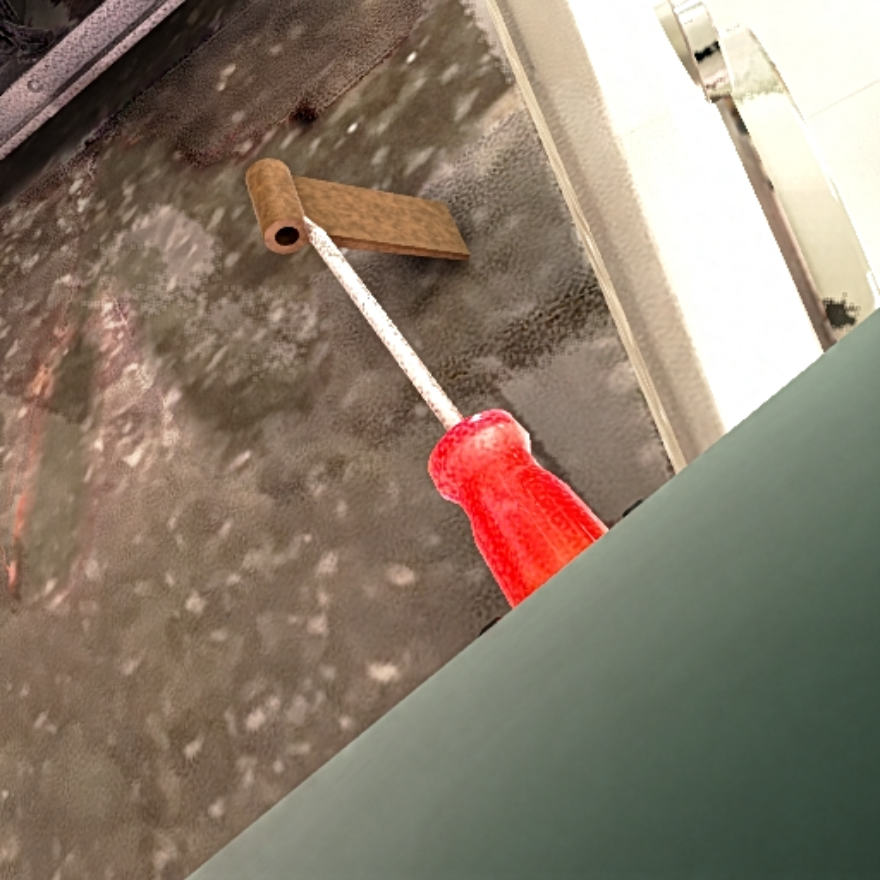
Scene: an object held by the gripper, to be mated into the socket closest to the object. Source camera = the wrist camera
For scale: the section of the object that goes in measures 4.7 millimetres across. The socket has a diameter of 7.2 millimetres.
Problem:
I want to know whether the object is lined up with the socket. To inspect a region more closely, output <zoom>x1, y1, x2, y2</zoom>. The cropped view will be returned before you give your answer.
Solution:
<zoom>230, 140, 410, 320</zoom>
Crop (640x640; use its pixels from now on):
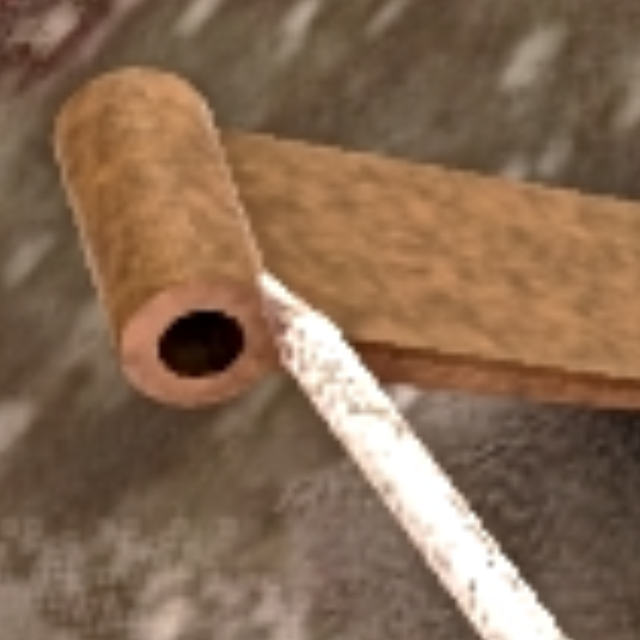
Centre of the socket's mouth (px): (201, 344)
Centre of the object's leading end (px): (262, 281)
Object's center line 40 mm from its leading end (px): (485, 589)
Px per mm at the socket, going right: 12.2
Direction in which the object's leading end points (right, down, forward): [-0.50, -0.71, 0.51]
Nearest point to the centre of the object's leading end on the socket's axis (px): (205, 355)
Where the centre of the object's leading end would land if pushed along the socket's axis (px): (258, 270)
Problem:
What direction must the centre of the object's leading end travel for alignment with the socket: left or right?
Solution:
Left
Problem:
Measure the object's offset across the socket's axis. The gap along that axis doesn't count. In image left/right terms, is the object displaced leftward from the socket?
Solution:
No
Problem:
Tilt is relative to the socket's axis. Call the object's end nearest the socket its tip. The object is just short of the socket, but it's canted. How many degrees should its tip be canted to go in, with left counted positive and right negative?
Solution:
-12°
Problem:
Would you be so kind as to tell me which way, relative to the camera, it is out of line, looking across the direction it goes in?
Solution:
Toward the camera
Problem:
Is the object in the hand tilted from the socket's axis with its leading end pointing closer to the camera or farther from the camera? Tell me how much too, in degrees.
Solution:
Farther, 3 degrees
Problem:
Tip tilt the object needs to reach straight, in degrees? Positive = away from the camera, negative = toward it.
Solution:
-3°
